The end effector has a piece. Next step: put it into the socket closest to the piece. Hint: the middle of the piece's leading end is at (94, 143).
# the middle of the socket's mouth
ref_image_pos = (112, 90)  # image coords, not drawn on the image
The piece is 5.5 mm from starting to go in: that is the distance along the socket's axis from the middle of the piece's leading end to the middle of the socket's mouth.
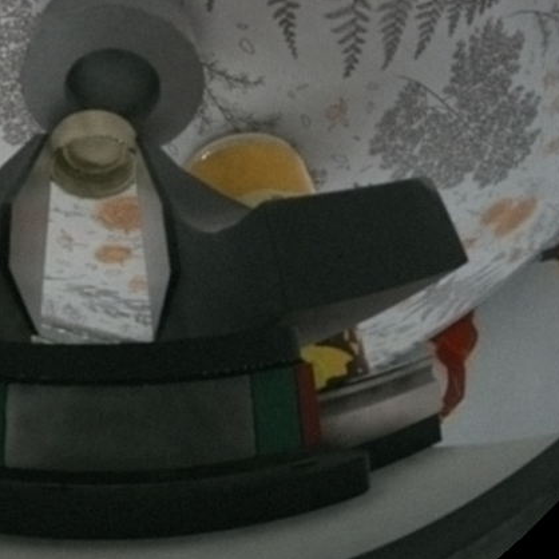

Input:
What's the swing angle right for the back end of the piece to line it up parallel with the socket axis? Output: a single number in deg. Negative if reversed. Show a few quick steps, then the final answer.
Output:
Leading end at (94, 143)
10 mm back along its center line: (94, 163)
If it were straight, that would be at (92, 163)
The difference has a component of 1.6 px right
At about 3.0 px/mm, that's 1.6 / 3.0 = 0.5 mm
Its back end leans asin(0.5 / 10) = 3° that way, so its leading end points left
Final answer: -3
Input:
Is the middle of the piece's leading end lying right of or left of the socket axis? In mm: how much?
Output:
4.6 mm left
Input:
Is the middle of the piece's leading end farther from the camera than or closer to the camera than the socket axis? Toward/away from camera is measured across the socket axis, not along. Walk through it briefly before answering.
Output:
Leading end at (94, 143), socket at (112, 90)
Gap along the axis ≈ 5.5 mm
Pushed straight in, it lands at (95, 133)
Its miss has a component of 44.1 px farther from the camera
Scale that way ≈ 2.28 px/mm
Offset = 44.1 / 2.28 = 19.3 mm
Final answer: Farther
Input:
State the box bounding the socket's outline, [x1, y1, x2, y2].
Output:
[63, 48, 160, 128]
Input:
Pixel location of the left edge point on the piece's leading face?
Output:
(51, 141)
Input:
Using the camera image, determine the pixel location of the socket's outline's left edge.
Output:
(63, 87)
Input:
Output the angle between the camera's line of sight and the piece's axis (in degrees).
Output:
41
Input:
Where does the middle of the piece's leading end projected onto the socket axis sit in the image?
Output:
(111, 100)
